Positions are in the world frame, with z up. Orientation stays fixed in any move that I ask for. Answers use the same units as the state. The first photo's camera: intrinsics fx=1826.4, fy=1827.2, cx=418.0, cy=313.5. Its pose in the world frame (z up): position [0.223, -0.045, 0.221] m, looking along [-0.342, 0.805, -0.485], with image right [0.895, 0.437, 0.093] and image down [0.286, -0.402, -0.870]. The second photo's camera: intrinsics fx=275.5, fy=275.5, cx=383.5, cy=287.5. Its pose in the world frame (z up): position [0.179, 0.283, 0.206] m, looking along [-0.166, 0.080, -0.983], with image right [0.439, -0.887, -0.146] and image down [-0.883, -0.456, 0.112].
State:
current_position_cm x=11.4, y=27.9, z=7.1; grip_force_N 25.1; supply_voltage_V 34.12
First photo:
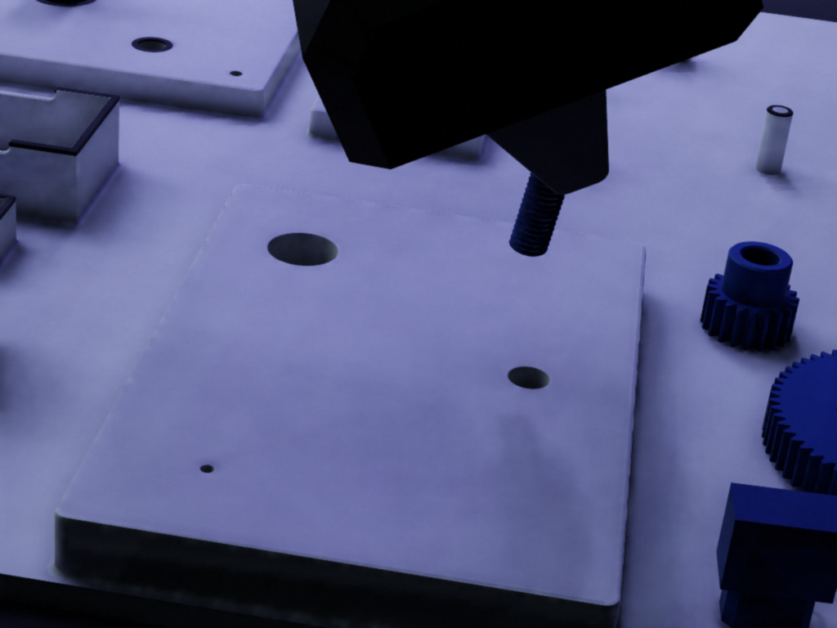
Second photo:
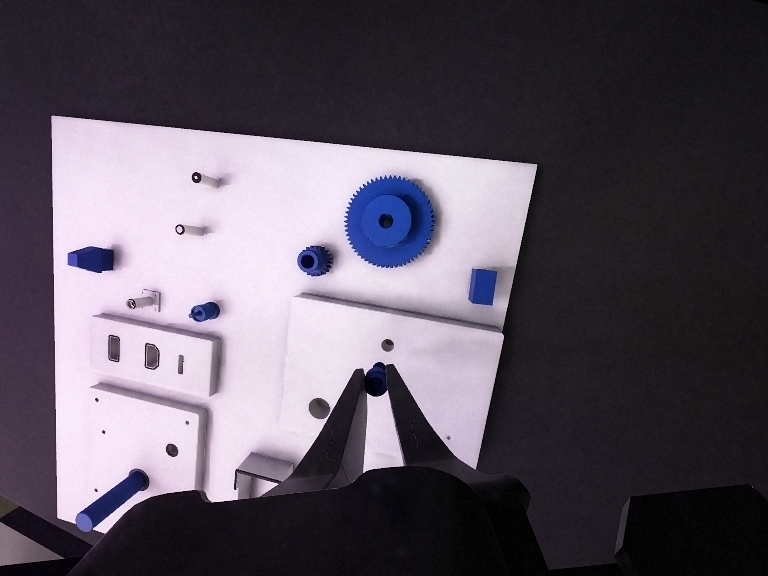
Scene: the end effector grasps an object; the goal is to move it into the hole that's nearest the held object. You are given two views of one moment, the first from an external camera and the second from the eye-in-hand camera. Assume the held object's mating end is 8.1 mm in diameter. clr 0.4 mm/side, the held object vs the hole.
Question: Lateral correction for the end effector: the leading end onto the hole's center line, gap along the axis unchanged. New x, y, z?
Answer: x=11.8, y=28.0, z=7.1

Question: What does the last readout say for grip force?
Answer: 25.1 N
